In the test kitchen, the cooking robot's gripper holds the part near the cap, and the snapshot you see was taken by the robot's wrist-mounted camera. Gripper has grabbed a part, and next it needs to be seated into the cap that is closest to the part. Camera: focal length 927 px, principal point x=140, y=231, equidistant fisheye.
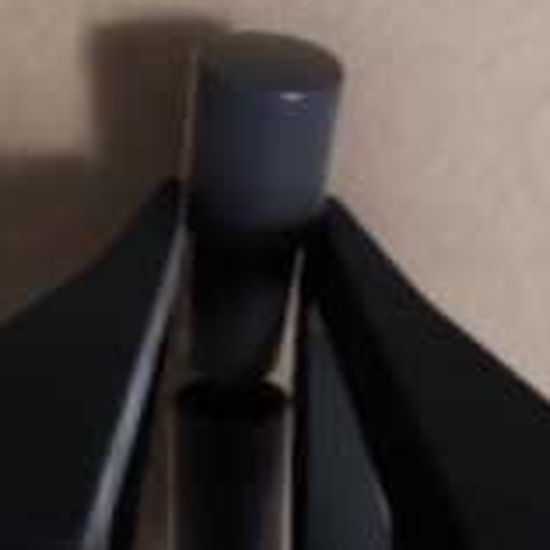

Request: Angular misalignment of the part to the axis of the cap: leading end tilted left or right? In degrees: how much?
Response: Left, 6°

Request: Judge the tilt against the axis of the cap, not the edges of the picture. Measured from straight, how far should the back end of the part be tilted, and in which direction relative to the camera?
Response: 17°, away from the camera

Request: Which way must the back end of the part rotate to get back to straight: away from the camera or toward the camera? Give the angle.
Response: Away from the camera, 17°

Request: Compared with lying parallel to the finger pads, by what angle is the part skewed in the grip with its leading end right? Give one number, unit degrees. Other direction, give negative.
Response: 1

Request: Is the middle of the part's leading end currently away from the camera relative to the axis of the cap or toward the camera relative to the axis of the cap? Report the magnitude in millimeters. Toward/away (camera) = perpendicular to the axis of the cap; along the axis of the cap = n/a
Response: Toward, 0.1 mm

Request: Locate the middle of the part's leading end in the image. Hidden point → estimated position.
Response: x=231, y=351

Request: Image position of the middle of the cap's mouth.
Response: x=229, y=398

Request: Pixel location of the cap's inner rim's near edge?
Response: x=229, y=424

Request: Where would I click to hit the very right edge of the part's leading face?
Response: x=279, y=355

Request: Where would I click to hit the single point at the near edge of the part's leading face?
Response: x=229, y=384

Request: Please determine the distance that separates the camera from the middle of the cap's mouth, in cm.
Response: 13.2 cm

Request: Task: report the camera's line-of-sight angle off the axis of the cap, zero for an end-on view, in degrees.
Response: 63°

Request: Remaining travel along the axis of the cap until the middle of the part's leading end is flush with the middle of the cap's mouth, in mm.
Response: 7.3 mm

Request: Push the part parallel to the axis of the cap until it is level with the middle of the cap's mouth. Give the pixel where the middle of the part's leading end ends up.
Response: x=230, y=398
